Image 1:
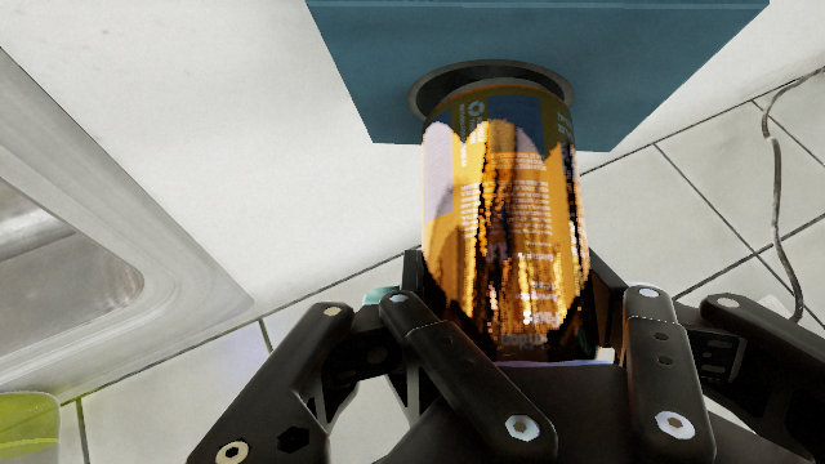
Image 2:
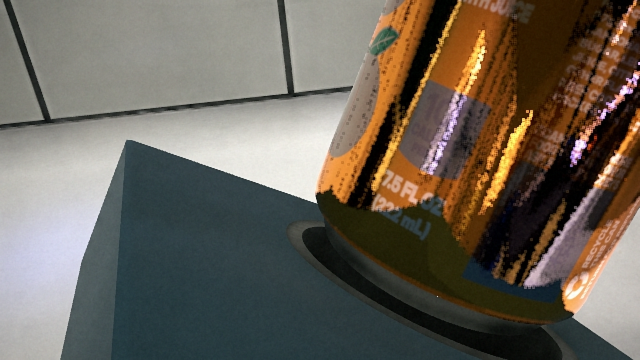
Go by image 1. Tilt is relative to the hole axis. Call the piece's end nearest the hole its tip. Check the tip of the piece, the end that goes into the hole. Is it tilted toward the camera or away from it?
Away from it
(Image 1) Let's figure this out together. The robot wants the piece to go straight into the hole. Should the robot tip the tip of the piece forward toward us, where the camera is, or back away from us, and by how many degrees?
Forward toward us, 8 degrees.
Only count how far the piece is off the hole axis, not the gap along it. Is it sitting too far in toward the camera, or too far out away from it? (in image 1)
Too far in toward the camera
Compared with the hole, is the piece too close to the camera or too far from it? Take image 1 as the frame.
Too close
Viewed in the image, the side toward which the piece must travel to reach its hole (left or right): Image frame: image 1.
Left
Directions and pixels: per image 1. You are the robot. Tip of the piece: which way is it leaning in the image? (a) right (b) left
b
